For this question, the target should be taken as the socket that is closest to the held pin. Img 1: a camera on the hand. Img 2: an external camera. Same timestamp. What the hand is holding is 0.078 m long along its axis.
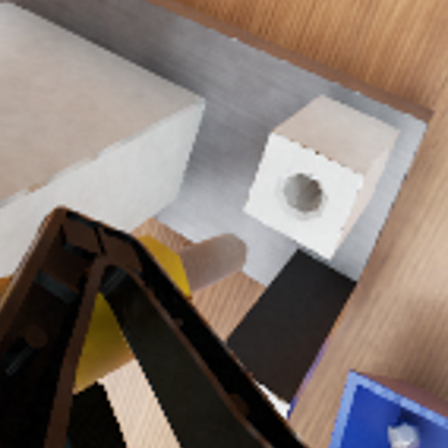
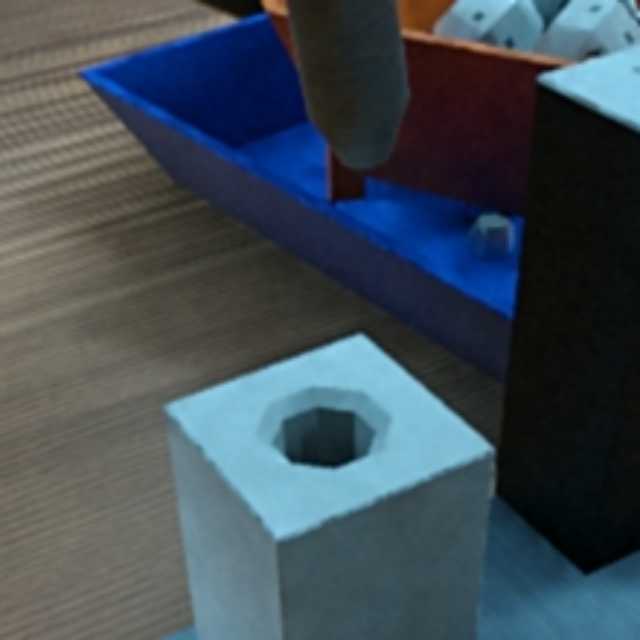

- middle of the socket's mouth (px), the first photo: [300, 195]
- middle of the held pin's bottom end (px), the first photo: [239, 248]
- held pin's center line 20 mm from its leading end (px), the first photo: [194, 267]
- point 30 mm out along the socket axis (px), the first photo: [251, 246]
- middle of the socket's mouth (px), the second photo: [323, 425]
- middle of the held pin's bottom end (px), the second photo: [366, 155]
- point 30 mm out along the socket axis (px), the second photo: [316, 132]
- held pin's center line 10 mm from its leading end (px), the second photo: [348, 44]
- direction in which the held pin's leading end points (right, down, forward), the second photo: [0.21, 0.58, 0.79]
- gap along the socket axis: 28 mm
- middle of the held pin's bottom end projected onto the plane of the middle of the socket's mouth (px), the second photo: [365, 429]
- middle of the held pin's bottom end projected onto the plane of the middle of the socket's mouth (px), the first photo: [286, 200]
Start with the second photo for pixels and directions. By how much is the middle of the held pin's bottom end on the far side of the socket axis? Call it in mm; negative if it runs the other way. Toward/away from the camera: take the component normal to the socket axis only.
-1
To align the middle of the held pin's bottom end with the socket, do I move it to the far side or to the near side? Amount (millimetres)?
far side, 1 mm
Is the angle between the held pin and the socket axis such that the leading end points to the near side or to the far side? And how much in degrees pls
far side, 12°
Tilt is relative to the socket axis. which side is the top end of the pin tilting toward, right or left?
left
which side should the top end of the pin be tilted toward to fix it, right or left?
right
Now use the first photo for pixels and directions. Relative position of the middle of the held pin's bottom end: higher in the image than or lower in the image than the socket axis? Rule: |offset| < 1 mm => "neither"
lower
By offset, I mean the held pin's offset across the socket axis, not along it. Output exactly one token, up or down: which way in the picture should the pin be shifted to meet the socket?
up
